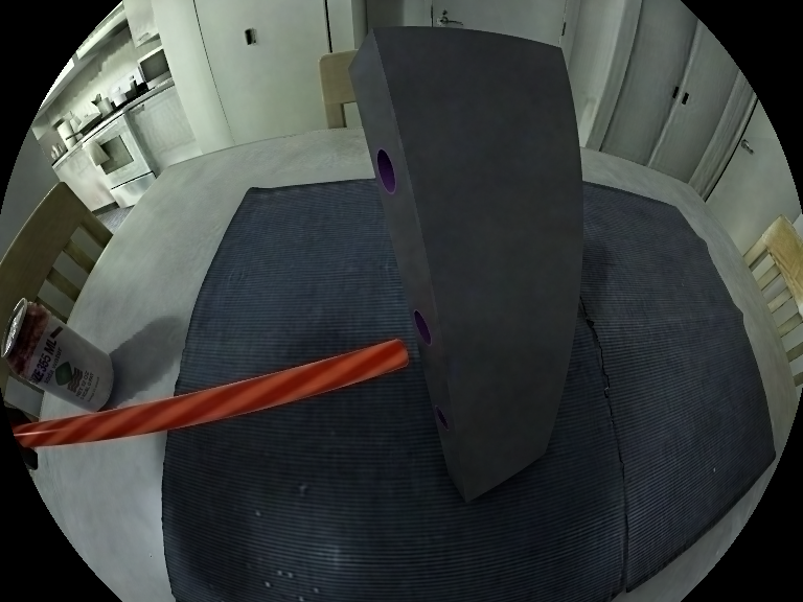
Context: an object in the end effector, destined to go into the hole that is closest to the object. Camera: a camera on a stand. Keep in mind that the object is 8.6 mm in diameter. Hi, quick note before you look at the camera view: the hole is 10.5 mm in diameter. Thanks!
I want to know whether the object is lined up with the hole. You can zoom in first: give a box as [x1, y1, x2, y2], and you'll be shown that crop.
[330, 300, 460, 430]
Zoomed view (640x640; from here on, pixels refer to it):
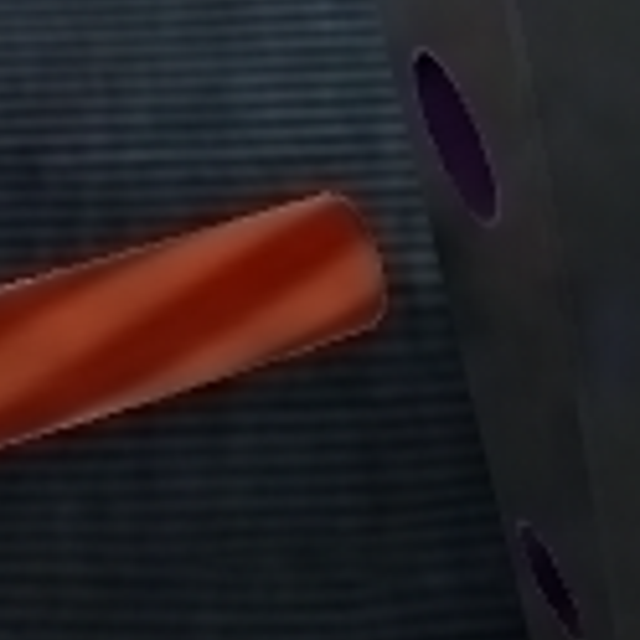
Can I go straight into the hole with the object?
No. Tilt the object's back end 5 deg toward the bottom of the picture and 12 deg to the far side, pivoting on its leading end. Move the object 4.3 mm toward the top of the picture and 5.1 mm to the near side. Then guide it straight in.
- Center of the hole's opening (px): (454, 137)
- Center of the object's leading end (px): (353, 259)
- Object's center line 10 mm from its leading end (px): (200, 307)
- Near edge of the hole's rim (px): (475, 125)
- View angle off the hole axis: 76 deg
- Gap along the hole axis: 7.4 mm
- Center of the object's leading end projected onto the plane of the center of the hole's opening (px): (463, 212)
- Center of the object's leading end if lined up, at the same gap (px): (338, 186)
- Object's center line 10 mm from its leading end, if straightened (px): (200, 323)
